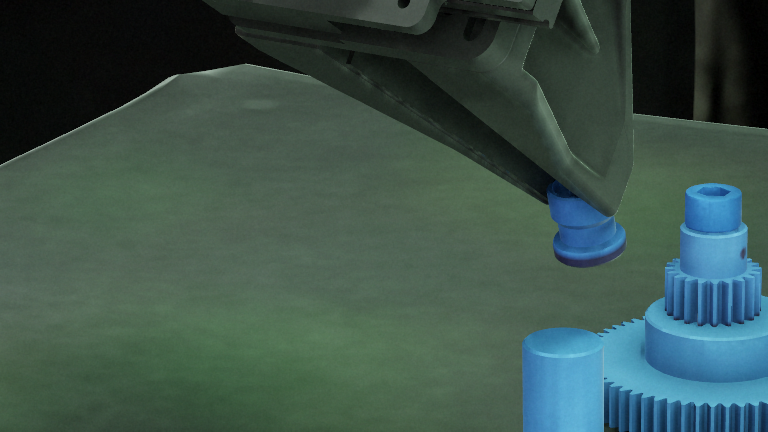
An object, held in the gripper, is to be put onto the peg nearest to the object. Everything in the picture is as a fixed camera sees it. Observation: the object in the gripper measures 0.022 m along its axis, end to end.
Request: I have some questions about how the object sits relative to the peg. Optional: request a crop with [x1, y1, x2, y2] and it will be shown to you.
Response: [460, 140, 690, 370]
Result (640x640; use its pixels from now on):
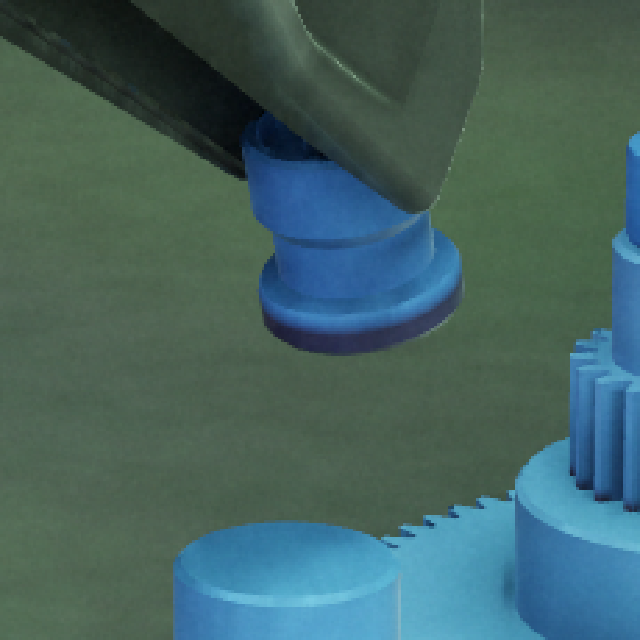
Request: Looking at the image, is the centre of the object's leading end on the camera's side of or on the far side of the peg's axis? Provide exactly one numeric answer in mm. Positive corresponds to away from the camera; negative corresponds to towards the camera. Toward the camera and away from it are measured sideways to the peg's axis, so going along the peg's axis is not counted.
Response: 6.8
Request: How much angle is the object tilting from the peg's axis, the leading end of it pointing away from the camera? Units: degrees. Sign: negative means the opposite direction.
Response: 10
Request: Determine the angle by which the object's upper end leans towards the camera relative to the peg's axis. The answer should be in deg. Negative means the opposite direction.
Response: 10
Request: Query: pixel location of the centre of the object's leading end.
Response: (364, 307)
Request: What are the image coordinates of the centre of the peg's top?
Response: (287, 558)
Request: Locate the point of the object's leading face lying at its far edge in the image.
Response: (361, 258)
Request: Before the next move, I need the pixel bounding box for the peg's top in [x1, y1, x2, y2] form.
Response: [173, 519, 401, 599]
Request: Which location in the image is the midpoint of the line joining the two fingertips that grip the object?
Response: (360, 114)
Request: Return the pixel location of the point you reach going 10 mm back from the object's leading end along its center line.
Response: (343, 182)
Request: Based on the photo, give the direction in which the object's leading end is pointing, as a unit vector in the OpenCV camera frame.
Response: [0.18, 0.87, 0.46]
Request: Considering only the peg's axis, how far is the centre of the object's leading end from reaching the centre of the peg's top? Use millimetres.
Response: 16.4 mm
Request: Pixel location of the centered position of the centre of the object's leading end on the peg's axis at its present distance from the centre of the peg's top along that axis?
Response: (286, 338)
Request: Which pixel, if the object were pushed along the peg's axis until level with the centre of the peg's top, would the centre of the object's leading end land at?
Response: (364, 525)
